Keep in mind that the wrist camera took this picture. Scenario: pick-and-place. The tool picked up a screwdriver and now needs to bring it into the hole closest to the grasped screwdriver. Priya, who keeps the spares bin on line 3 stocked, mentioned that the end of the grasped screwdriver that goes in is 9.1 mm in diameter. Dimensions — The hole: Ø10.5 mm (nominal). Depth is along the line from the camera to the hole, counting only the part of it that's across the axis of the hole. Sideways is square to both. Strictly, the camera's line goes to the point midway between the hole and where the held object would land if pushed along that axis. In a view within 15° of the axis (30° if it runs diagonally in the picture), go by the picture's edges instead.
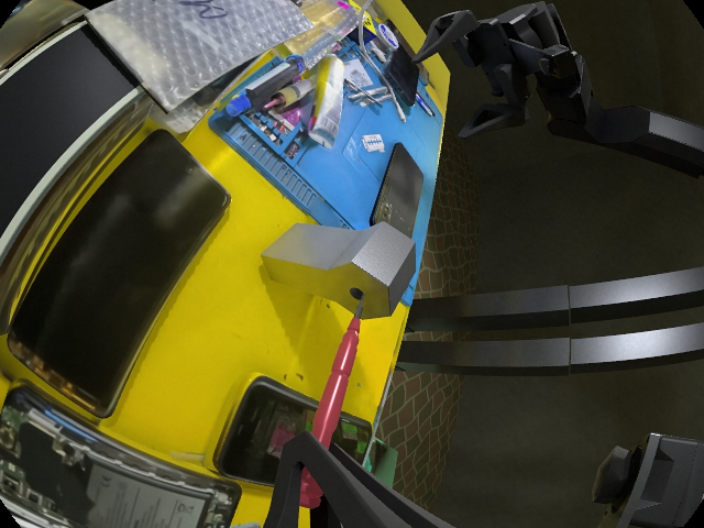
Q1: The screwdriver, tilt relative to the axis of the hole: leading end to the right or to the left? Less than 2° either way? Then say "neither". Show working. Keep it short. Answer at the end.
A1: Leading end at (364, 292)
50 mm back along its center line: (341, 368)
If it were straight, that would be at (318, 357)
The difference has a component of 25.0 px to the right
At about 2.0 px/mm, that's 25.0 / 2.0 = 12.5 mm
Its back end leans asin(12.5 / 50) = 14° that way, so its leading end points to the left
Answer: left
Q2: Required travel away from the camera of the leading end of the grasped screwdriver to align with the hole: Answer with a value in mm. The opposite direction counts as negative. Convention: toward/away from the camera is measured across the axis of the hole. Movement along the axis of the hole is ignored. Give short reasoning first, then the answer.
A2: Leading end at (364, 292), hole at (357, 293)
Gap along the axis ≈ 2.6 mm
Pushed straight in, it lands at (366, 289)
Its miss has a component of 8.5 px nearer to the camera
Scale that way ≈ 0.98 px/mm
Offset = 8.5 / 0.98 = 8.7 mm
Answer: +8.7
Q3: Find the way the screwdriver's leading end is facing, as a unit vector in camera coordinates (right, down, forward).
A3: [0.25, -0.70, 0.67]
